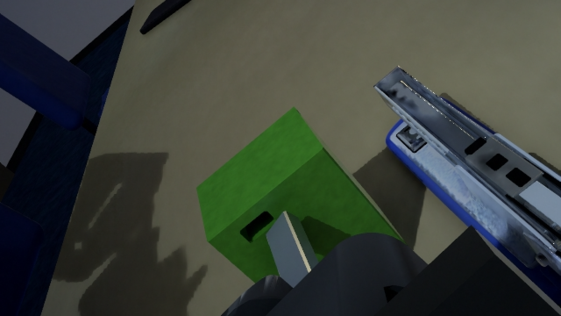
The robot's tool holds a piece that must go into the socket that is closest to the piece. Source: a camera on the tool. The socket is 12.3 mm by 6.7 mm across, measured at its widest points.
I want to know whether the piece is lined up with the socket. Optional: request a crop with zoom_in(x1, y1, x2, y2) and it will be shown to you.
zoom_in(230, 160, 360, 290)
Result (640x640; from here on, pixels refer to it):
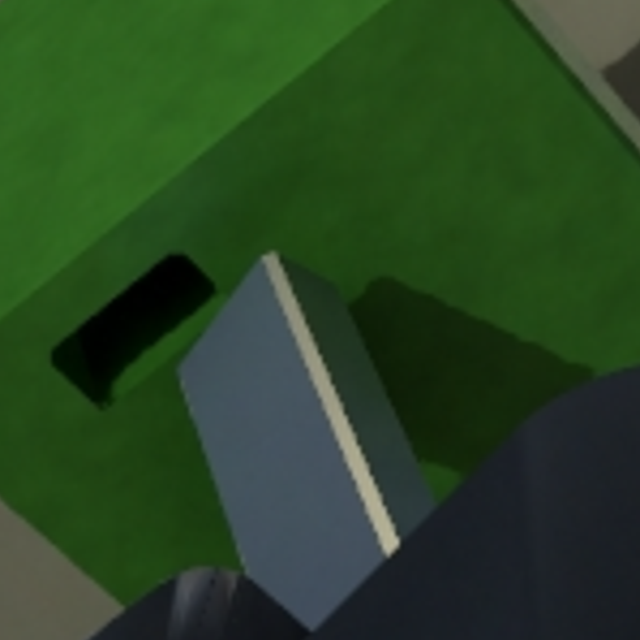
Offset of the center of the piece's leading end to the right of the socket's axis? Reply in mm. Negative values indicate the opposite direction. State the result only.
7.4
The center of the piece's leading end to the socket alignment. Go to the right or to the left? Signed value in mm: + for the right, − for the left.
-7.4
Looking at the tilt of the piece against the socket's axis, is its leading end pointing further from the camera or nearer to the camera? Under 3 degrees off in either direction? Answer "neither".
neither
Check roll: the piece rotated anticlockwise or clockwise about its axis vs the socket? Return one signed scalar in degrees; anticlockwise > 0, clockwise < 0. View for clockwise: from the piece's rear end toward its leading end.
17
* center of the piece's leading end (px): [253, 329]
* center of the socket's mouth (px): [139, 330]
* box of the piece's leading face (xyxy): [171, 247, 336, 409]
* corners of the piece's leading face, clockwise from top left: [267, 247], [336, 283], [240, 409], [171, 376]
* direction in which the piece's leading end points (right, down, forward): [-0.22, -0.44, 0.87]
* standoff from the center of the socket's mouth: 4.7 mm
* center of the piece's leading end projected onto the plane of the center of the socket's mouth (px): [238, 293]
